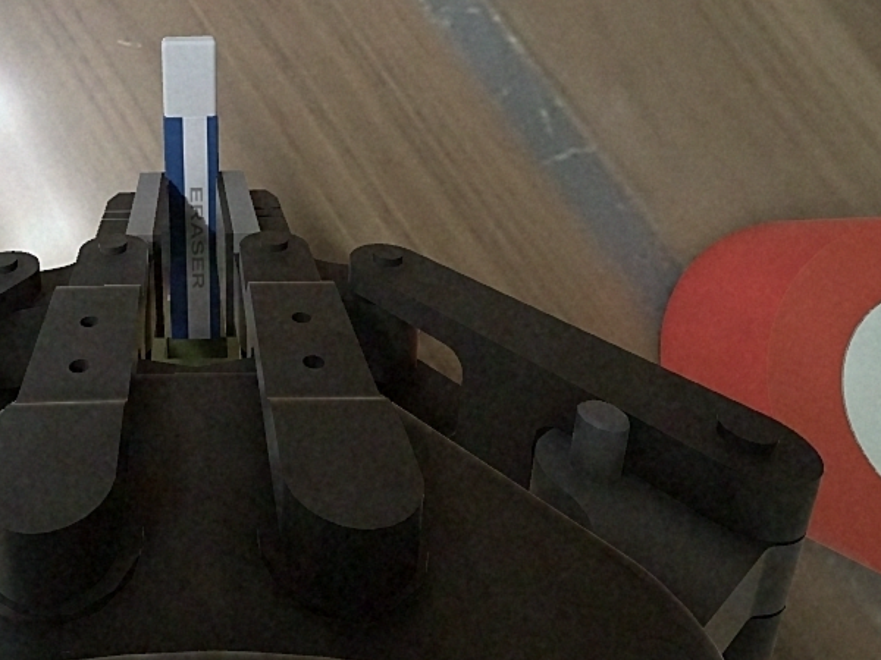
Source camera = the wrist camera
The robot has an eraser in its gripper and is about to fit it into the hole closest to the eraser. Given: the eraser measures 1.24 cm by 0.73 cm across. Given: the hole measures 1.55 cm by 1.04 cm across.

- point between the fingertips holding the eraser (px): (193, 221)
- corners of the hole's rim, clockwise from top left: (166, 337), (227, 336), (227, 358), (163, 358)
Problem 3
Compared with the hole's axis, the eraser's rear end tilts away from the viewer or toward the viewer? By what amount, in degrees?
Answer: 7° toward
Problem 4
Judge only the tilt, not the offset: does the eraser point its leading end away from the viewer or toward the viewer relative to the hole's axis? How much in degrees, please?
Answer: 7° away
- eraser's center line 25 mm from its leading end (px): (193, 242)
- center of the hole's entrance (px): (196, 347)
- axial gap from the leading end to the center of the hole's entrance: 0.002 m
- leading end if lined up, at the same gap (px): (195, 340)
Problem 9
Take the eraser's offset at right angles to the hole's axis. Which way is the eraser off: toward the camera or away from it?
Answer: Away from the camera, 5 mm.
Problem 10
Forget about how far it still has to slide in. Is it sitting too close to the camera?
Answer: No
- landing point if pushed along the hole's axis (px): (195, 337)
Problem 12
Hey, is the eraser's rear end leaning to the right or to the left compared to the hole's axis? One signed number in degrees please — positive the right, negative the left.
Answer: 1
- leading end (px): (195, 331)
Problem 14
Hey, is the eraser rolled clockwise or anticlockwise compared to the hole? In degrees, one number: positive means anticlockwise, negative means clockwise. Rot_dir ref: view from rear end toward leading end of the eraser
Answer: 3
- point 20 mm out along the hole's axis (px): (192, 270)
